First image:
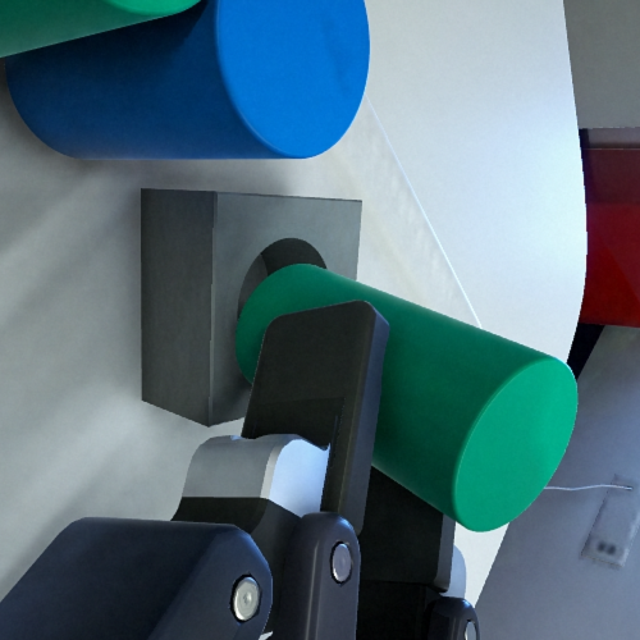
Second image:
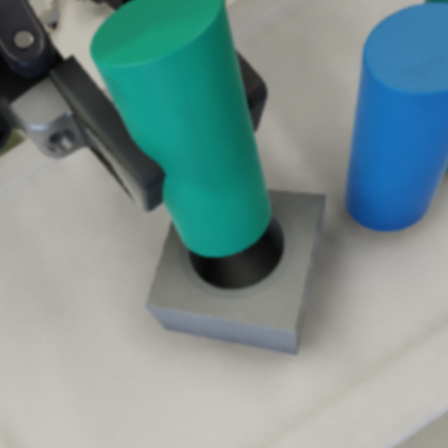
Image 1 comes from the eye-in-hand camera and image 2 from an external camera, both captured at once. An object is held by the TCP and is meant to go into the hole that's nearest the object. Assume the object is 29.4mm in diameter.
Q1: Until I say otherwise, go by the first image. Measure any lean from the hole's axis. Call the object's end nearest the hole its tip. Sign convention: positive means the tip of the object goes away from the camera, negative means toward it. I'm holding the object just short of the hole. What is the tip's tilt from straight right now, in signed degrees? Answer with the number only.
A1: 8
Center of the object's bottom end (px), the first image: (291, 329)
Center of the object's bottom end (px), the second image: (224, 220)
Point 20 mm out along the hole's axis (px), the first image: (357, 320)
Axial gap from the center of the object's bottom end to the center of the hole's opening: 6 mm
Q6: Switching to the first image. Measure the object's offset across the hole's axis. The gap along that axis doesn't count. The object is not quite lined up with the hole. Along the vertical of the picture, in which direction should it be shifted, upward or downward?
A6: Upward
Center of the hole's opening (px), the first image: (287, 306)
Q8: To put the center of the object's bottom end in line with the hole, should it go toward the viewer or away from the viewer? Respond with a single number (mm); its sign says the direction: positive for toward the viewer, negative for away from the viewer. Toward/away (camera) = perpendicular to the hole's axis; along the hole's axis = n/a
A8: -4
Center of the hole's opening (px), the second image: (235, 245)
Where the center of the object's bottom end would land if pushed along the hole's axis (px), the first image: (271, 325)
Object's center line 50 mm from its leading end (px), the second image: (168, 63)
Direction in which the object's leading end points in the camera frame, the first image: [-0.58, -0.35, 0.73]
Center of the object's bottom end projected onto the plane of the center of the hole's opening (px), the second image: (227, 230)
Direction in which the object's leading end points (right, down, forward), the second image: [0.29, 0.49, 0.82]
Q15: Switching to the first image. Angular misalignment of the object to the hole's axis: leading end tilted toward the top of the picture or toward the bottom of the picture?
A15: Up
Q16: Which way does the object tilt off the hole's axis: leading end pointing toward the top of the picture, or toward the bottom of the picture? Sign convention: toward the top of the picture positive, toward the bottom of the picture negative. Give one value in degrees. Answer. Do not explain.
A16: +10
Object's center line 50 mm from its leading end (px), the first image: (473, 424)
